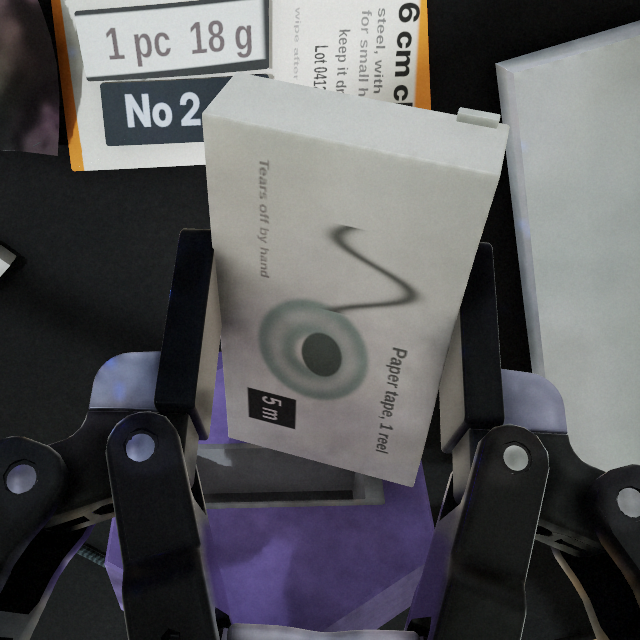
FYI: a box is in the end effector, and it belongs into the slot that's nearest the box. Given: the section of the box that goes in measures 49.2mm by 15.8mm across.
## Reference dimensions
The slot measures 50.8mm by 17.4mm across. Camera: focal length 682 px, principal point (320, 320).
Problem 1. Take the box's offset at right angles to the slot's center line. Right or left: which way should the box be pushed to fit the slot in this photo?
It should be pushed to the left.
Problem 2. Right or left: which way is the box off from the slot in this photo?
It's off to the right.
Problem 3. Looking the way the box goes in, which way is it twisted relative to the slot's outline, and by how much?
Clockwise, 19°
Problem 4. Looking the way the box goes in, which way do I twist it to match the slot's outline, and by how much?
Counterclockwise, 19°
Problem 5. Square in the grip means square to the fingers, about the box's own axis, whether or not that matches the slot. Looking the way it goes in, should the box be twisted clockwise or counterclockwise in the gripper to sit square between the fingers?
It should be twisted counterclockwise in the gripper.
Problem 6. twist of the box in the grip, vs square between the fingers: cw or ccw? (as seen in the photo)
cw
